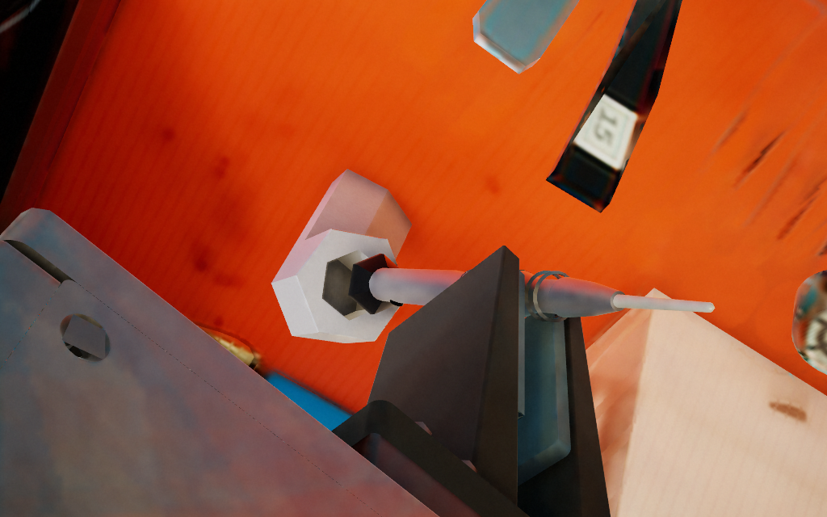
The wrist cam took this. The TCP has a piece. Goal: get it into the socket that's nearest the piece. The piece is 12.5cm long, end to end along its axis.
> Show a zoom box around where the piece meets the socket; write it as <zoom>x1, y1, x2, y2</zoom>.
<zoom>290, 180, 500, 390</zoom>
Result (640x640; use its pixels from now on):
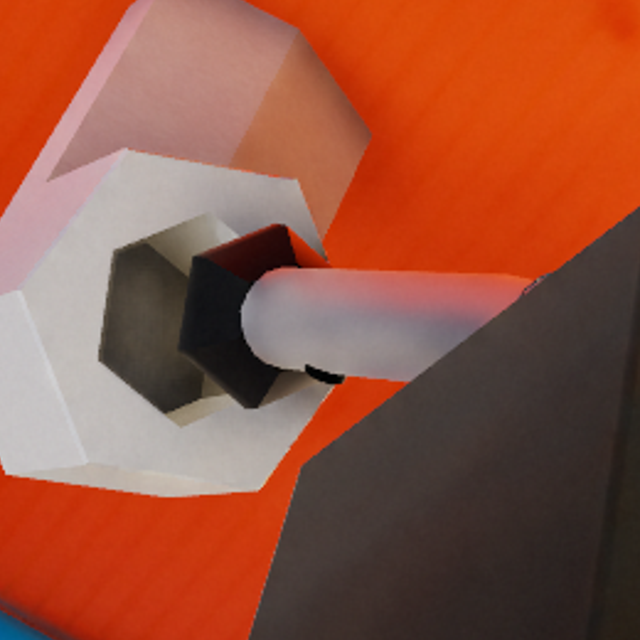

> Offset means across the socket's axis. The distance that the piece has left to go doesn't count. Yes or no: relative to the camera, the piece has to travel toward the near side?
Yes

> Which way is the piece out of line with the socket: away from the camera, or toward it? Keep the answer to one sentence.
It is out of line away from the camera.

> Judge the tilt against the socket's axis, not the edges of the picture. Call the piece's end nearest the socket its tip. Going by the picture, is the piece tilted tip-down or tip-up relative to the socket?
tip-up

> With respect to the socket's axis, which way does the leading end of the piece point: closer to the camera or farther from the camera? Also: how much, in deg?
closer, 1°
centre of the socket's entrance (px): (195, 319)
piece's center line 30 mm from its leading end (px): (408, 326)
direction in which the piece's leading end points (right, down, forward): [-0.41, 0.00, 0.91]
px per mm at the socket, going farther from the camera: 11.4
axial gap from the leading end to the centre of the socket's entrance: 3 mm
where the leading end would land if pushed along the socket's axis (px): (245, 318)
